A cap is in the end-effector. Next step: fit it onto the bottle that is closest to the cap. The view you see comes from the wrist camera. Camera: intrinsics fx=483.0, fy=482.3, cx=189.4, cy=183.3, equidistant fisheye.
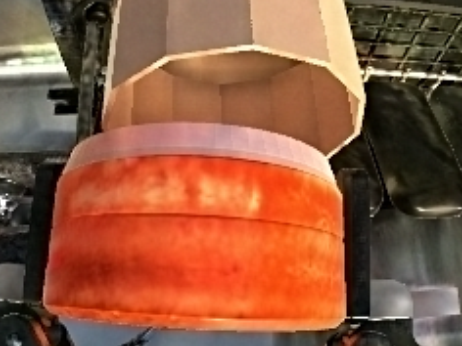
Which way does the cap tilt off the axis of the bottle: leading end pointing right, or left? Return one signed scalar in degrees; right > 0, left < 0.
3.2

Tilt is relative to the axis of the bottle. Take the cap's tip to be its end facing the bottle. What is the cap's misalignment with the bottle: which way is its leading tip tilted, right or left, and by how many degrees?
Right, 3.2 degrees

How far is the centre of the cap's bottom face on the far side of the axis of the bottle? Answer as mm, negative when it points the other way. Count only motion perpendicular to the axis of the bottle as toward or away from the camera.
9.1

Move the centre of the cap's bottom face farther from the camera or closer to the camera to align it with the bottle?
closer

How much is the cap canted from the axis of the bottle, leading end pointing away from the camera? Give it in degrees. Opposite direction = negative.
-8.0
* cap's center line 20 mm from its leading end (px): [196, 248]
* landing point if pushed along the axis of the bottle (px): [200, 146]
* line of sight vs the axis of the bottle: 60.9°
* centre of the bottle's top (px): [234, 128]
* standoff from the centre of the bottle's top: 7.0 mm
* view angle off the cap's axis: 73.9°
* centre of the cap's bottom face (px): [200, 170]
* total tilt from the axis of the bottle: 8.6°
